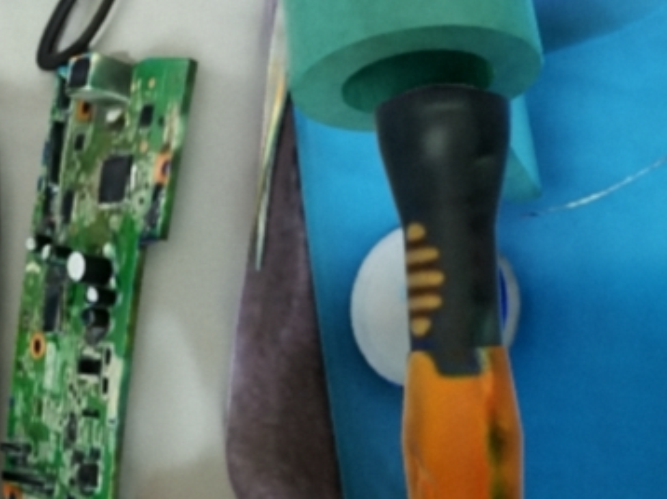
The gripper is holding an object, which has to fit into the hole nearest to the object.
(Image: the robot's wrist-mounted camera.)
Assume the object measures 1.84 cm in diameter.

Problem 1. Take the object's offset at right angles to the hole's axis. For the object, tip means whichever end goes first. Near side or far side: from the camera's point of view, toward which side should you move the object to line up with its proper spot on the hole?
Far side

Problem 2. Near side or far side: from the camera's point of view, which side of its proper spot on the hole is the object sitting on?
Near side

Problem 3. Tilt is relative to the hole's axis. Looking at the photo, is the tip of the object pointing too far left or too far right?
It's pointing too far right.

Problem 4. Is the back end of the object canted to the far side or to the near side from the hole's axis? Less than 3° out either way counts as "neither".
far side

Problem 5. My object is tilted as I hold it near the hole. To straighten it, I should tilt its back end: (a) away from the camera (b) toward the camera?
b

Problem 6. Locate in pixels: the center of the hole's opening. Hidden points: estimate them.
(418, 84)

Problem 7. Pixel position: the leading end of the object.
(441, 95)

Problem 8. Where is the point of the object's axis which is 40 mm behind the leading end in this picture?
(460, 400)

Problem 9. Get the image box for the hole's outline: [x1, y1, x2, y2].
[340, 49, 494, 116]

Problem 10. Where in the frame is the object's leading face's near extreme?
(438, 76)

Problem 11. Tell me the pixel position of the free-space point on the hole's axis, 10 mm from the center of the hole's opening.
(428, 153)

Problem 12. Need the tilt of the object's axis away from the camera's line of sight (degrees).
73°

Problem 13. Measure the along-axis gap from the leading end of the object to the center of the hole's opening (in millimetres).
2.7 mm

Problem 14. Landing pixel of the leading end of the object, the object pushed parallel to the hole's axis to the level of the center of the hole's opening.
(438, 77)
